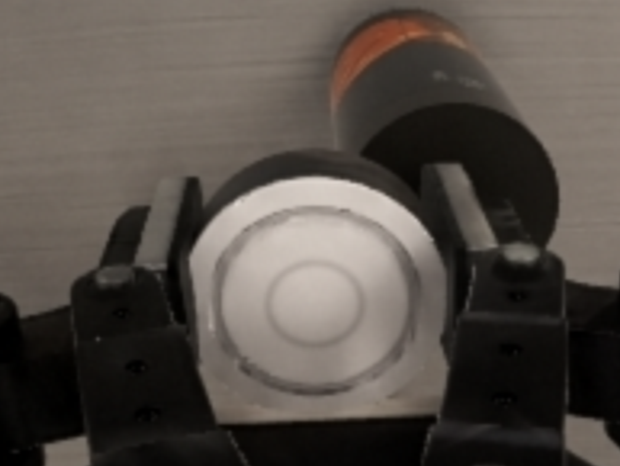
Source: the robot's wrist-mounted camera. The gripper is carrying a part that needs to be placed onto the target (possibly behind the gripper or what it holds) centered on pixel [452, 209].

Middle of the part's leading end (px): [314, 267]
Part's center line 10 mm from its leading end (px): [315, 296]
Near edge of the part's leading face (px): [287, 151]
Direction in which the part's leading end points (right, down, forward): [0.02, -0.46, 0.89]
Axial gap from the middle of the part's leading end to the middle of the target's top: 22.6 mm
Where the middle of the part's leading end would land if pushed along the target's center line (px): [312, 212]
